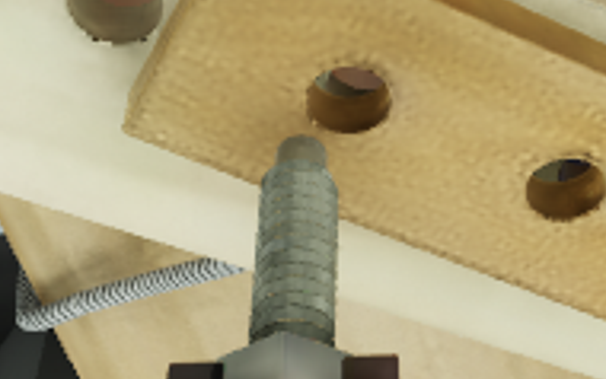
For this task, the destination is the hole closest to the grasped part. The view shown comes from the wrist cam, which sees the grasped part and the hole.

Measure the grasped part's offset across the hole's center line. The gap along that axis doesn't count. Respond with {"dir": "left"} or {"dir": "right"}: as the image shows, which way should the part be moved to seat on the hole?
{"dir": "right"}
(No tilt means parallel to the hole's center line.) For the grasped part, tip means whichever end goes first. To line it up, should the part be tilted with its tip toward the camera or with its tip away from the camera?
Tilt it 3° with its tip away from the camera.
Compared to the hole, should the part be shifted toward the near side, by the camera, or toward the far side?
Toward the near side, 5.7 mm.
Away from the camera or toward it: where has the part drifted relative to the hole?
Away from it
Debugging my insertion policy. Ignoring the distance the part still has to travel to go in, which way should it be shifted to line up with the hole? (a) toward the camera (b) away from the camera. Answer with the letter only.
a
